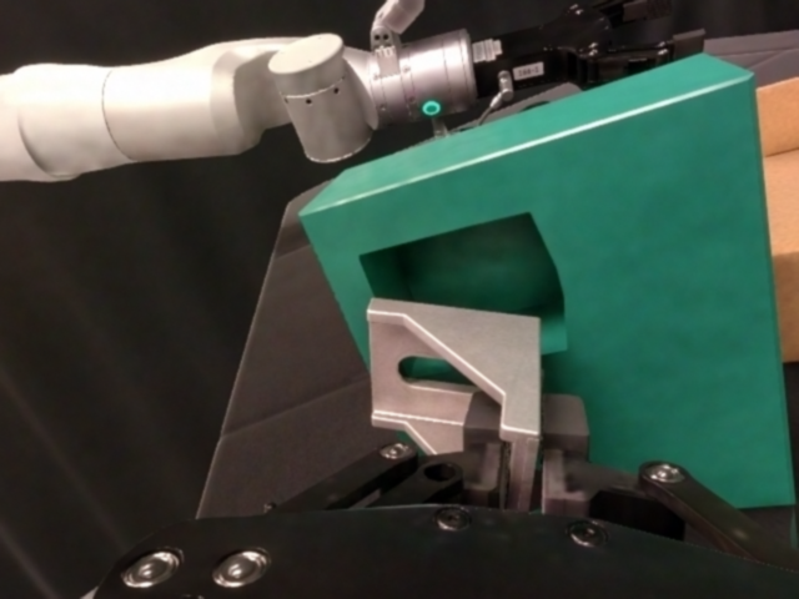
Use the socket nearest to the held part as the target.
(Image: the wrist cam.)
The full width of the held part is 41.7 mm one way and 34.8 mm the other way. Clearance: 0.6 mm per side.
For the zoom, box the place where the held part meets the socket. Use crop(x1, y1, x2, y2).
crop(240, 120, 700, 580)
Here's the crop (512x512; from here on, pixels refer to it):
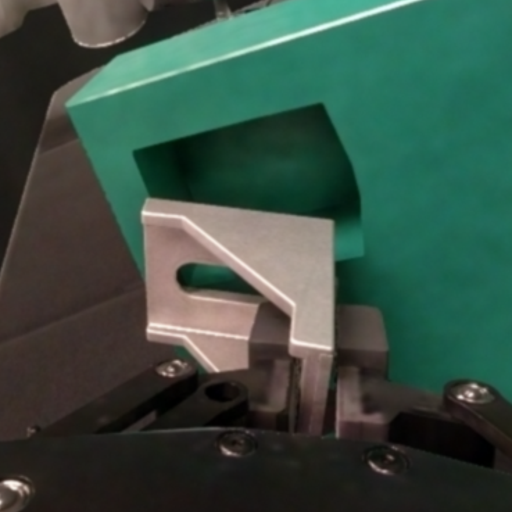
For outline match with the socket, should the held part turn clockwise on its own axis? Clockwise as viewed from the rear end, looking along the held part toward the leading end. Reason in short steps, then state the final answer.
Across its leading end, its midline runs from (161, 259) to (321, 279)
Matched to the socket, that would run from (166, 282) to (318, 255)
So it's rolled about 20° clockwise
=> No
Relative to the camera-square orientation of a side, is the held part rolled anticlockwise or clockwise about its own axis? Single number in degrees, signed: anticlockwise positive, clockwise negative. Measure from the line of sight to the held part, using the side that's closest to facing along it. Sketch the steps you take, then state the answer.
Across its leading end, its midline runs from (161, 259) to (321, 279)
Square to the camera, that would run from (161, 250) to (319, 288)
So it's rolled about 9° anticlockwise
=> +9
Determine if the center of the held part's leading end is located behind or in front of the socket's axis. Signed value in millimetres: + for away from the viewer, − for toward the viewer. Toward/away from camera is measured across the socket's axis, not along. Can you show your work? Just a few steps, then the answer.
Leading end at (239, 269), socket at (252, 202)
Gap along the axis ≈ 0.5 mm
Pushed straight in, it lands at (239, 267)
Its miss has a component of 66.5 px away from the viewer
Scale that way ≈ 3.88 px/mm
Offset = 66.5 / 3.88 = 17.1 mm
=> +17.1
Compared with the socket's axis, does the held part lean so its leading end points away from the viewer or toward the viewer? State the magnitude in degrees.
0°
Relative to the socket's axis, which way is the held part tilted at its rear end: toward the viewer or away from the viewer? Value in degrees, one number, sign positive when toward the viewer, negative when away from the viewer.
0
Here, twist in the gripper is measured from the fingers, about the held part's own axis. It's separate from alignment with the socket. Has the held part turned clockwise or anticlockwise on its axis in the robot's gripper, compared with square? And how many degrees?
Clockwise, 5°
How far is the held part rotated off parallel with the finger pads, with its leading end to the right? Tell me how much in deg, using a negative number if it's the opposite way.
0
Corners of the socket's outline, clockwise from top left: (130, 150), (333, 96), (376, 254), (187, 287)
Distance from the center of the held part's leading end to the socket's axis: 17.1 mm
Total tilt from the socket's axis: 0°
